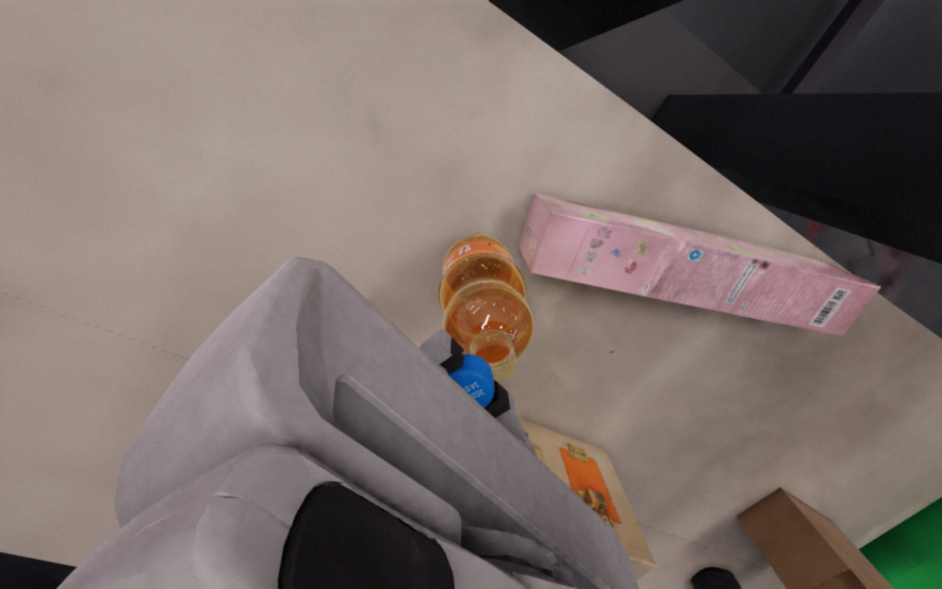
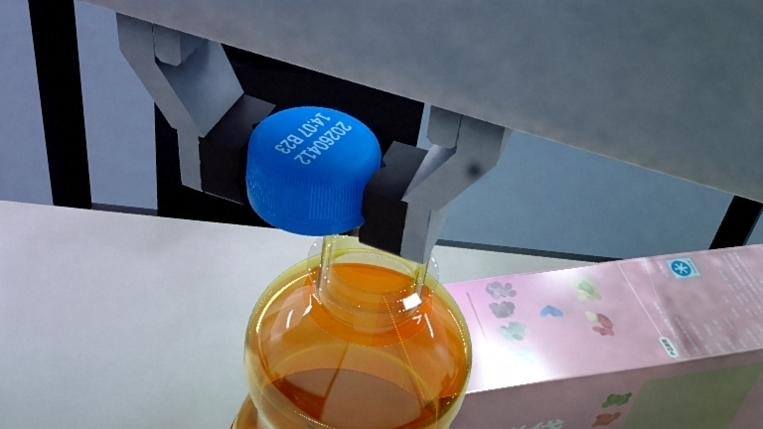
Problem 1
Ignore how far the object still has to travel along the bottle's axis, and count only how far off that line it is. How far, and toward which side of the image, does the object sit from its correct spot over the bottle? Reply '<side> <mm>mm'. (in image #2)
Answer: left 16.0mm
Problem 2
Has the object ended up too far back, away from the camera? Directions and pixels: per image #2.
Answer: No
